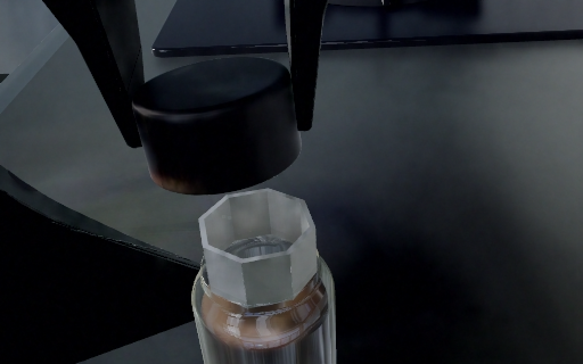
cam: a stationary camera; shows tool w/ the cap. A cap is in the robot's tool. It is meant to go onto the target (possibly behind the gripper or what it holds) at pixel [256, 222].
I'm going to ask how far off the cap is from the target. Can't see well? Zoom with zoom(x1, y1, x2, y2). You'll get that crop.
zoom(120, 40, 390, 310)
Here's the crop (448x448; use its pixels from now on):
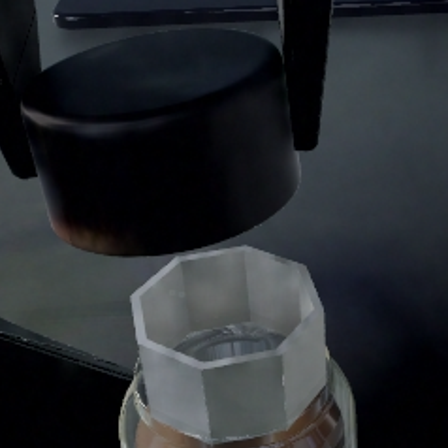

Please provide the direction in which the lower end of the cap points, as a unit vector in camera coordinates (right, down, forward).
[0.14, 0.86, 0.48]

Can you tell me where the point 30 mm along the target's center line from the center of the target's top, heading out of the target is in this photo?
(207, 136)

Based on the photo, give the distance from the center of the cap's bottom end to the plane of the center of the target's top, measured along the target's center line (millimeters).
21 mm

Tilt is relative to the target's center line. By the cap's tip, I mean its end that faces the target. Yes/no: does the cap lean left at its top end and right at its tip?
yes

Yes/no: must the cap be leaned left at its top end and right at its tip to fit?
no

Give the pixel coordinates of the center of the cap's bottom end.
(176, 193)

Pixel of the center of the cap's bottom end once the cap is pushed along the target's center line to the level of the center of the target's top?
(192, 305)

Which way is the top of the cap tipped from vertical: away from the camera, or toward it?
away

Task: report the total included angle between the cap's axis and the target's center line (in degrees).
8°
